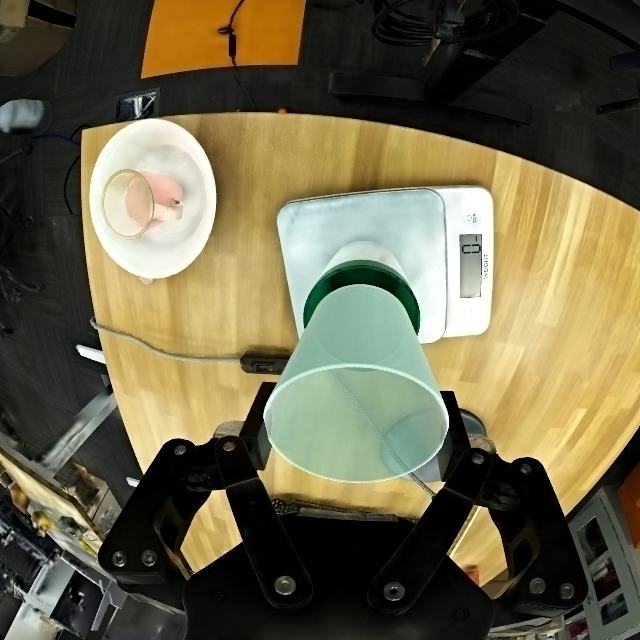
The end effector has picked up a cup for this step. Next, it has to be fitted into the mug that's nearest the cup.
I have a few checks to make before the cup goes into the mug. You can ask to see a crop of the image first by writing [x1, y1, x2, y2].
[190, 150, 500, 460]
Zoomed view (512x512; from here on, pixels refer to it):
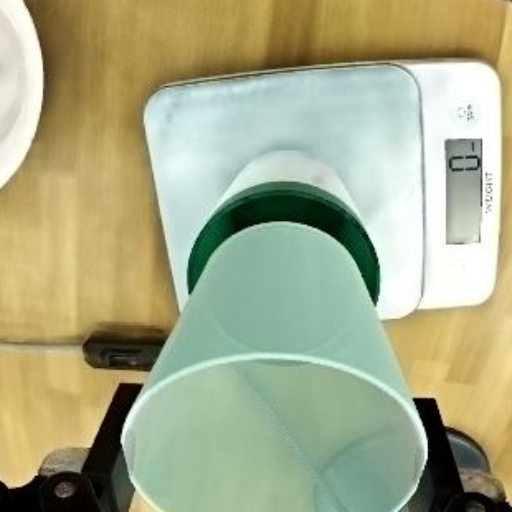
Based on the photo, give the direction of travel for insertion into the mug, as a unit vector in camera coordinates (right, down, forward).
[0.14, -0.43, 0.89]
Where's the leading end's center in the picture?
[281, 292]
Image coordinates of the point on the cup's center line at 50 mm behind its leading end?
[277, 385]
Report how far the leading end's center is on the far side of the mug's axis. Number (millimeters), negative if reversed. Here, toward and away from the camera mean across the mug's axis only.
-1.0
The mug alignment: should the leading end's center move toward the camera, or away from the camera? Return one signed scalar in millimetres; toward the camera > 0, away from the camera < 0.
-1.0
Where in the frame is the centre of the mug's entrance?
[283, 285]
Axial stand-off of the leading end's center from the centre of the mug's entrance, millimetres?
8.0 mm
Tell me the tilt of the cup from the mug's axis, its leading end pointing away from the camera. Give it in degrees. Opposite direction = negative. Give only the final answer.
-6
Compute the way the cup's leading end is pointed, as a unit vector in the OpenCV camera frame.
[0.13, -0.52, 0.85]
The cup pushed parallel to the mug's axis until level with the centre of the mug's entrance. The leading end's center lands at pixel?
[282, 283]
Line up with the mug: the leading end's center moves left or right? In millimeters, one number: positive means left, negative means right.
-0.4
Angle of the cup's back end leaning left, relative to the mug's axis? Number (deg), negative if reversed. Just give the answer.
-1
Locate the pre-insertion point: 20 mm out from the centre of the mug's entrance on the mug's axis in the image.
[281, 310]
